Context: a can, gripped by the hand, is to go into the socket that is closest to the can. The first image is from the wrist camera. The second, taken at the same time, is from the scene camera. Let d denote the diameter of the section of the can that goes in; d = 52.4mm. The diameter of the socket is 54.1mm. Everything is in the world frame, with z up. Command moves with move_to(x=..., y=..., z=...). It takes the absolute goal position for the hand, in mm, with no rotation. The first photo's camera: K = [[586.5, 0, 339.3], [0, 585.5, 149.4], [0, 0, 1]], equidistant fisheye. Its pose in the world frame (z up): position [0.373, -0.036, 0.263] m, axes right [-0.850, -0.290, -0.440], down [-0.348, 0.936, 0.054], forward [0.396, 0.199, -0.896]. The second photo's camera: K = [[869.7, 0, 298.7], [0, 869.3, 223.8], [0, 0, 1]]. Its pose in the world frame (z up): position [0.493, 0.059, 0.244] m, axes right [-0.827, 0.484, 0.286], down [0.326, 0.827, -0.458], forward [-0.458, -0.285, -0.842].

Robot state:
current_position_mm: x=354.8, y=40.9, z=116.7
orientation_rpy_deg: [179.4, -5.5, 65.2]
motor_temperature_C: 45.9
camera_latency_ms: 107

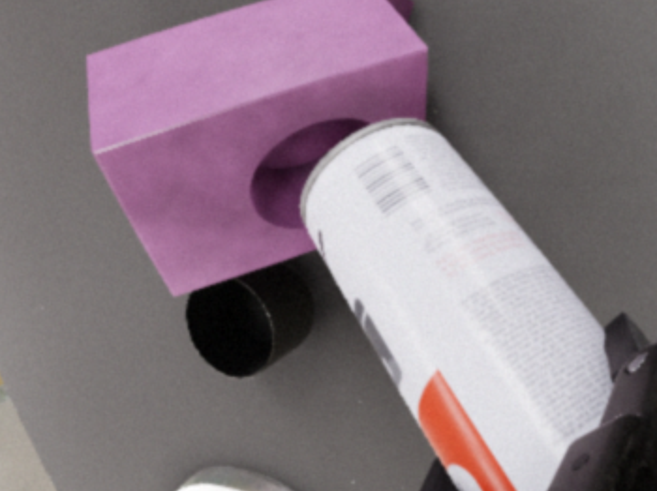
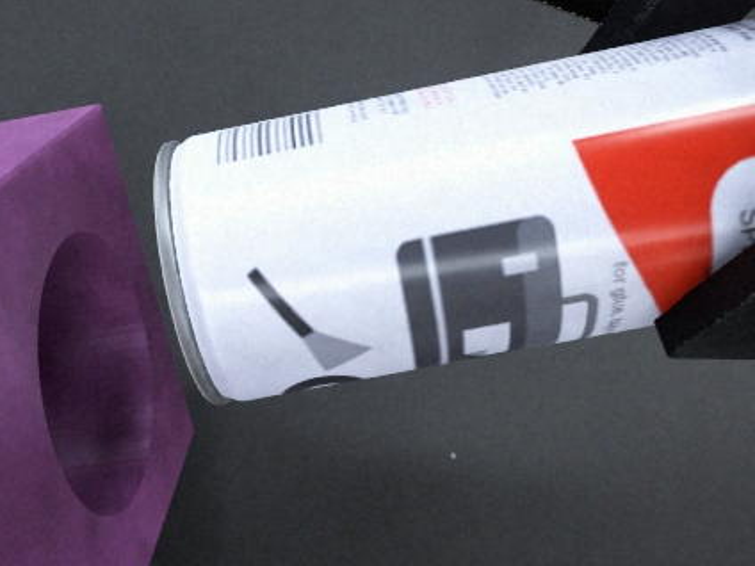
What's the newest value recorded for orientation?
[179.4, -5.5, 65.2]
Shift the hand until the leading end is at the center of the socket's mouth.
move_to(x=376.5, y=49.2, z=107.0)
